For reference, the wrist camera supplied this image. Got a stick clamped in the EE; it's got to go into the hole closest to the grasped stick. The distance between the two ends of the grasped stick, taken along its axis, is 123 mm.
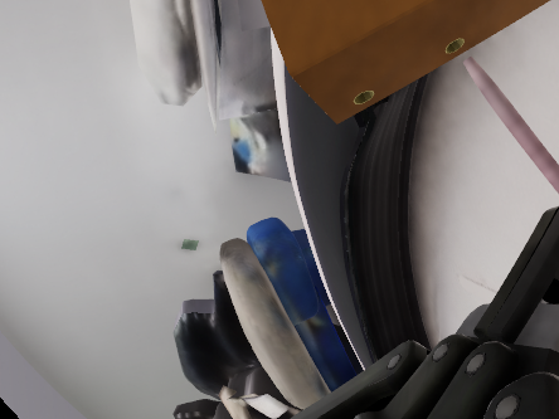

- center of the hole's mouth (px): (454, 46)
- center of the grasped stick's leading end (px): (467, 59)
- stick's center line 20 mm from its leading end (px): (516, 126)
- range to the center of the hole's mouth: 11.2 cm
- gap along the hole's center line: 5 mm
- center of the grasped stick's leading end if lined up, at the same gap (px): (465, 61)
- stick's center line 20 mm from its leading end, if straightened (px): (515, 124)
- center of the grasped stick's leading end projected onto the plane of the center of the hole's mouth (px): (456, 44)
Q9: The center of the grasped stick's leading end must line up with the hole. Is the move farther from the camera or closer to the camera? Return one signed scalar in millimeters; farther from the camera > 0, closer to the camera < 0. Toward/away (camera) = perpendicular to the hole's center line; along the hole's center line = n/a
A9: 0
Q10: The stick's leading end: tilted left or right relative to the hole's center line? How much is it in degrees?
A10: 0.3° left
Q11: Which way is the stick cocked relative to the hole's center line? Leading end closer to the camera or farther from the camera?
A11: closer
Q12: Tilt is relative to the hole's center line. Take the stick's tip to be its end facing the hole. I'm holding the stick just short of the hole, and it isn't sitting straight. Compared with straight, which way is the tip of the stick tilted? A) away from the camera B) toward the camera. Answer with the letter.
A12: B
